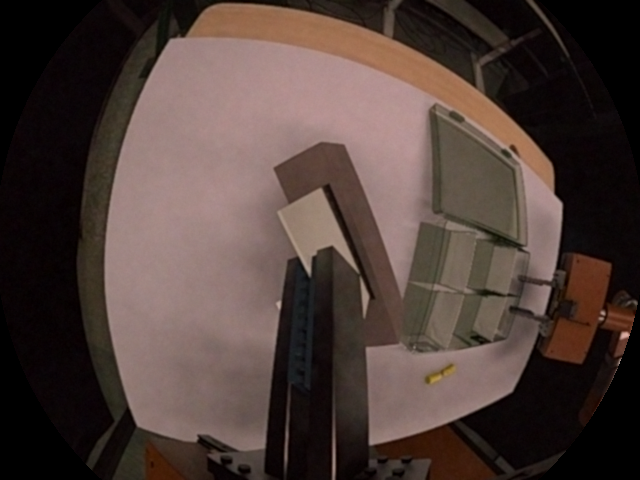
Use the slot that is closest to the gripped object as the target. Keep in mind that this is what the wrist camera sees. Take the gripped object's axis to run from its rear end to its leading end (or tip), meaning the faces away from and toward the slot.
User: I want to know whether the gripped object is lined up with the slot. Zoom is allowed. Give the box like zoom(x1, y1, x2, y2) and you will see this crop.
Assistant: zoom(220, 120, 430, 330)
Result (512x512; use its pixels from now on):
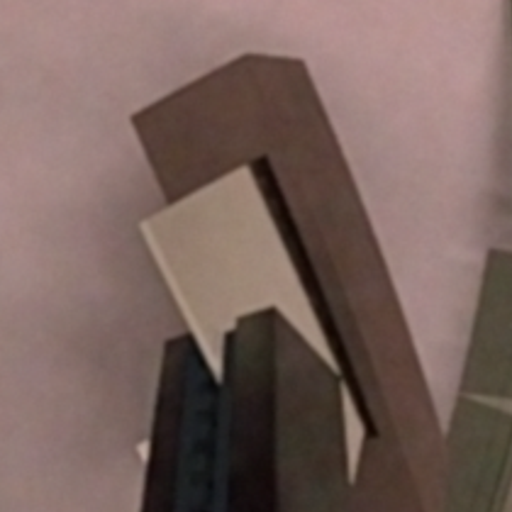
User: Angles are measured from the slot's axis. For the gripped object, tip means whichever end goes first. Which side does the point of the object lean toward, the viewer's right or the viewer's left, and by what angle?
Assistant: The viewer's left, 5°
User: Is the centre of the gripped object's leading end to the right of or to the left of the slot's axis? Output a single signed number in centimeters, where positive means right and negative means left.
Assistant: -0.15
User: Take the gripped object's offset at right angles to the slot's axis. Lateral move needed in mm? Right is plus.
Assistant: 1.5 mm
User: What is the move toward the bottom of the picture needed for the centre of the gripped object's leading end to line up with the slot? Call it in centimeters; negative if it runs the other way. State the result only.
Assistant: 0.09
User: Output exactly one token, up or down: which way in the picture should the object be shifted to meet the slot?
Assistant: down
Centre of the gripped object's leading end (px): [309, 310]
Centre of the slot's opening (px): [320, 308]
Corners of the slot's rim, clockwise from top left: [248, 161], [266, 153], [380, 437], [362, 440]
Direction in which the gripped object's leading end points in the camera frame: [0.30, -0.40, 0.87]
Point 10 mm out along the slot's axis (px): [306, 329]
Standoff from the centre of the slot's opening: 0.33 cm
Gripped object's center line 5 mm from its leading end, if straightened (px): [302, 320]
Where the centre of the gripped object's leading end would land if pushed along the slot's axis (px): [313, 303]
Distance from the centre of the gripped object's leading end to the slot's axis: 0.17 cm
